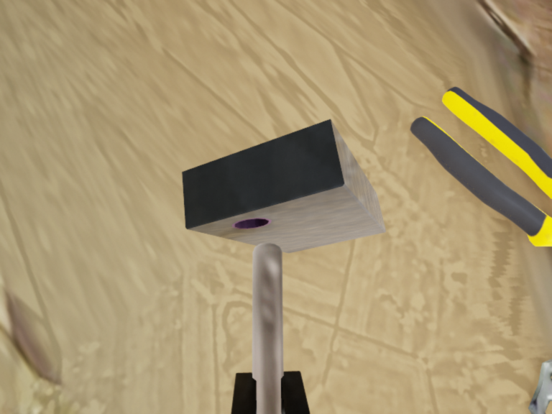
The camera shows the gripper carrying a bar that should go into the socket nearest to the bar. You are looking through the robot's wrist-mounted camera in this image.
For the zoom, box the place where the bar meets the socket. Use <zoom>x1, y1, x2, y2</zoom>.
<zoom>180, 180, 340, 340</zoom>
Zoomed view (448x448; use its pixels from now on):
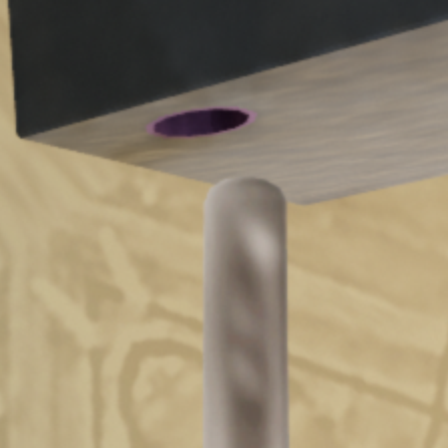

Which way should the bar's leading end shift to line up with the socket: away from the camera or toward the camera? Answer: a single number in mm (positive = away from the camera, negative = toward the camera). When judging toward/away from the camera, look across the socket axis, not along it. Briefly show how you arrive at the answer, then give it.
Leading end at (244, 176), socket at (201, 123)
Gap along the axis ≈ 8.3 mm
Pushed straight in, it lands at (236, 122)
Its miss has a component of 3.6 px away from the camera
Scale that way ≈ 1.71 px/mm
Offset = 3.6 / 1.71 = 2.1 mm
Answer: -2.1

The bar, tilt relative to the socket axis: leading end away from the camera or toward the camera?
Toward

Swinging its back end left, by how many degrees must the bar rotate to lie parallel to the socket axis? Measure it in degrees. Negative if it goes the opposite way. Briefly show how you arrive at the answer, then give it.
Leading end at (244, 176)
30 mm back along its center line: (247, 389)
If it were straight, that would be at (273, 389)
The difference has a component of 25.7 px left
At about 7.19 px/mm, that's 25.7 / 7.19 = 3.6 mm
Its back end leans asin(3.6 / 30) = 7° that way, so its leading end points right
Answer: -7
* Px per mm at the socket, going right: 6.8
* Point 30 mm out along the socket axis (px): (227, 332)
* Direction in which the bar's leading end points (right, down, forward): [-0.02, -0.98, 0.19]
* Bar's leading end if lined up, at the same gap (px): (208, 178)
